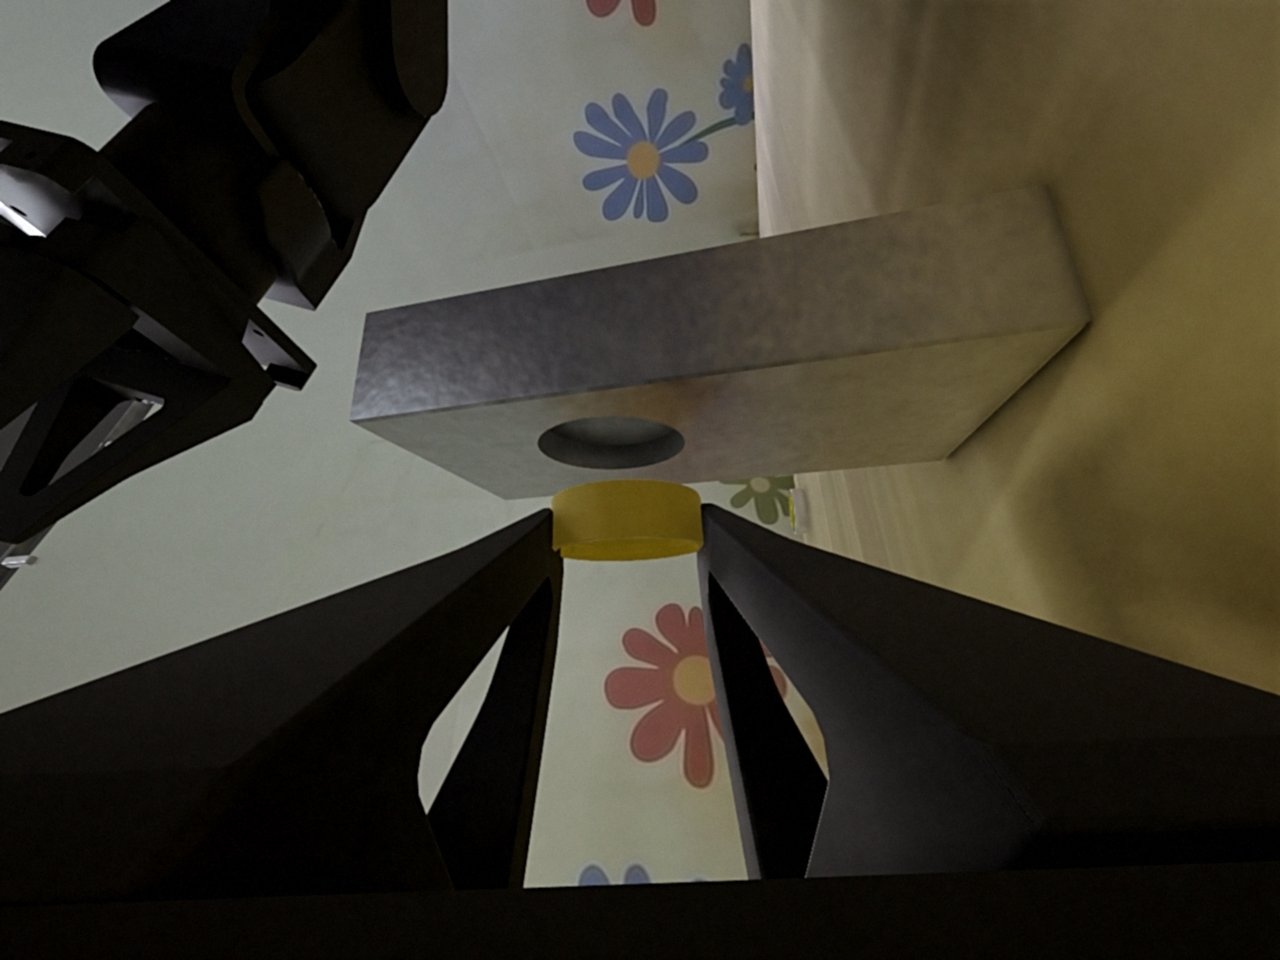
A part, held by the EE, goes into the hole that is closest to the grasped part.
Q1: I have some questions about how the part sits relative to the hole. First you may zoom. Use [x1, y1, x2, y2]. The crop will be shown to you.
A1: [470, 280, 790, 600]
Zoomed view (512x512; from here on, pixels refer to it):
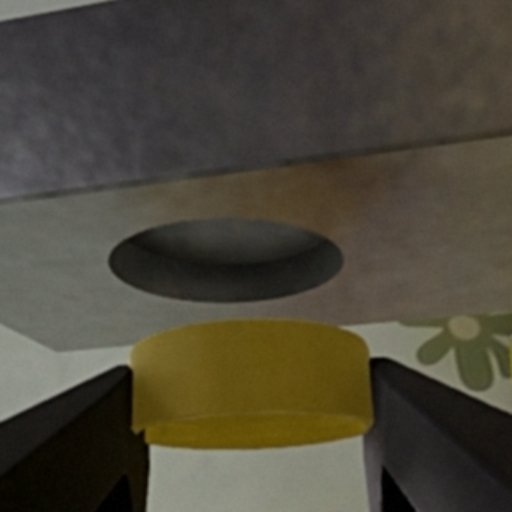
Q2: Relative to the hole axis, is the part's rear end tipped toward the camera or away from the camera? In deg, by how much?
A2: 0°
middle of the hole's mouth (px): (226, 266)
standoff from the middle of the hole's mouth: 12 mm
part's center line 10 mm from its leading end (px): (251, 431)
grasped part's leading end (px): (249, 350)
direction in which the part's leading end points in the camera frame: [-0.04, -0.96, 0.29]
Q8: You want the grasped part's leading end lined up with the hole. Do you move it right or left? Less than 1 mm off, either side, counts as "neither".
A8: left
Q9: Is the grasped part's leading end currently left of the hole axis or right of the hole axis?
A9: right
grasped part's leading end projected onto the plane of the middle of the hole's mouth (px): (247, 260)
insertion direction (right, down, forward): [-0.03, -0.96, 0.29]
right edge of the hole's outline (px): (343, 265)
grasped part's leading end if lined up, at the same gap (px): (227, 354)
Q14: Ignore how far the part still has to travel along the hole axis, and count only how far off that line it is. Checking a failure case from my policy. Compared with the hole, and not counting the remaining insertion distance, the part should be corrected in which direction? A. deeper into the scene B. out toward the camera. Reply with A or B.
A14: A
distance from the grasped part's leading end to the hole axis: 3 mm
